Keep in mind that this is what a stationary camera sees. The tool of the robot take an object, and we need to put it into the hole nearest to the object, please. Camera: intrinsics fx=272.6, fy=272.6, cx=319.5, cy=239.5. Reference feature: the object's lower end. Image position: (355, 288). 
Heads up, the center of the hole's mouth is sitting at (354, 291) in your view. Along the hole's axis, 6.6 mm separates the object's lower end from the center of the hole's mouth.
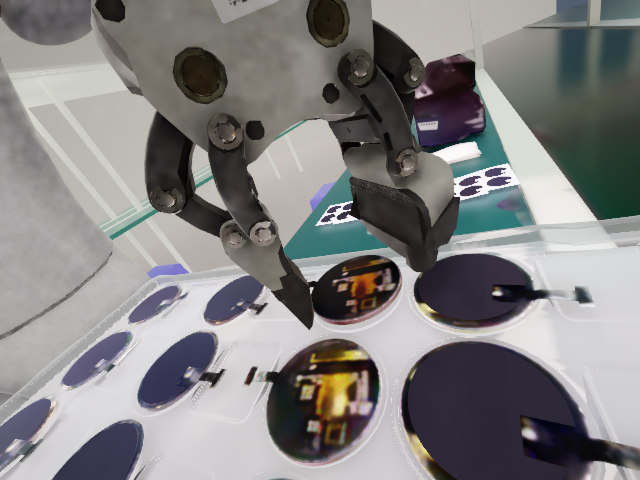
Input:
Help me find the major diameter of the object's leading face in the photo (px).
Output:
95 px

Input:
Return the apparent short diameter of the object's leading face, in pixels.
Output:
60 px

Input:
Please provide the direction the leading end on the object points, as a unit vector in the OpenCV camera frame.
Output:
[0.40, 0.81, 0.43]

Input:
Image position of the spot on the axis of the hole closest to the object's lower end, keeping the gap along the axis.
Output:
(350, 282)

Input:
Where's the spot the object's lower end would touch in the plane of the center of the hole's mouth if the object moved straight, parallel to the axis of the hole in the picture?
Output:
(359, 298)

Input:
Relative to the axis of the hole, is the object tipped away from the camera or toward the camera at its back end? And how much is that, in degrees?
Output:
away, 0.7°

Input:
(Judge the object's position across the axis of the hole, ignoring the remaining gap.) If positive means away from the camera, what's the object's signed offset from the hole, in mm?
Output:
-6 mm

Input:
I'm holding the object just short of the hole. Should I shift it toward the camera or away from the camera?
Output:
I should shift it away from the camera.

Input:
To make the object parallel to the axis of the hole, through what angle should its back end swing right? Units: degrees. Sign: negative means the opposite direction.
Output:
1.0

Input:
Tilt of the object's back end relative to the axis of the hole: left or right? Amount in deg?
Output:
left, 1.0°

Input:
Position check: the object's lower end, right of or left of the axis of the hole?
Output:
right
